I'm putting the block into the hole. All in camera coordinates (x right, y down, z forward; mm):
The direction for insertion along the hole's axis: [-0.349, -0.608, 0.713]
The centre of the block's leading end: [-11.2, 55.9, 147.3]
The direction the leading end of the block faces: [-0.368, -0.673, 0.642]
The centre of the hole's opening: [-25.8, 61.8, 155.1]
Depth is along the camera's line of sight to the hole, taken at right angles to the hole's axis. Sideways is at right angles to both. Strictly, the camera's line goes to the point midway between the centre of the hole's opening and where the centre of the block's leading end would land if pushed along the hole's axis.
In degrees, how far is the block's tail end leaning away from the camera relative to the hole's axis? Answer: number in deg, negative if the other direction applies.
5.5
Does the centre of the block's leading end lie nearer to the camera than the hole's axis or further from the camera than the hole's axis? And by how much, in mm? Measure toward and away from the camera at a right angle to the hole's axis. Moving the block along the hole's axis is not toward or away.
Nearer, 8.7 mm
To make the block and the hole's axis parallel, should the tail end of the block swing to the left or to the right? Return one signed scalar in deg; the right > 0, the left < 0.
-0.9
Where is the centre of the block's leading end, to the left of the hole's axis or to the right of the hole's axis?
Right
